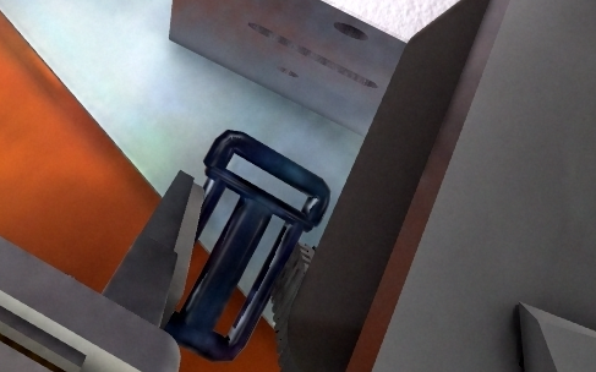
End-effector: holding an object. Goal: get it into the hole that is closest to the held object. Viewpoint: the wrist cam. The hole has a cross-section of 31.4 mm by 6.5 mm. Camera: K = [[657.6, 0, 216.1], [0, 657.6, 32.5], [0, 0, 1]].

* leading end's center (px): [282, 155]
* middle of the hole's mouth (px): [312, 55]
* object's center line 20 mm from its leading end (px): [238, 239]
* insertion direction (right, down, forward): [0.44, -0.88, 0.20]
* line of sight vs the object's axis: 85°
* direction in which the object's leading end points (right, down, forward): [0.49, -0.85, 0.19]
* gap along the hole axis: 22 mm
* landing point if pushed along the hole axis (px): [323, 65]
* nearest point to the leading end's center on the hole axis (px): [270, 147]

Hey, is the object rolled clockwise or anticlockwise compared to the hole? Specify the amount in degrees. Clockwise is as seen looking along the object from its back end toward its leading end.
11° clockwise

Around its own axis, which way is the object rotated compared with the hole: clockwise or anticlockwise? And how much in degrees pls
11° clockwise

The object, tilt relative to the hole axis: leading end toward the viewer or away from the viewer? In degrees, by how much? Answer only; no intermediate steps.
0°

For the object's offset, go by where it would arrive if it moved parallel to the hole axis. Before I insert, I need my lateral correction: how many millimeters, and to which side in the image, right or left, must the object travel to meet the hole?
3 mm, left

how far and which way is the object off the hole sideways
3 mm right

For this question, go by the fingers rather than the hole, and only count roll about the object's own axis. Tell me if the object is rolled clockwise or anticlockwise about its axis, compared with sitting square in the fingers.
clockwise

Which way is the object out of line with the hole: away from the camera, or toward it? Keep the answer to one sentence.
It is out of line away from the camera.

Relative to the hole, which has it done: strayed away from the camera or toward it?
away

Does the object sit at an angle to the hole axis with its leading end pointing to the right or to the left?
right
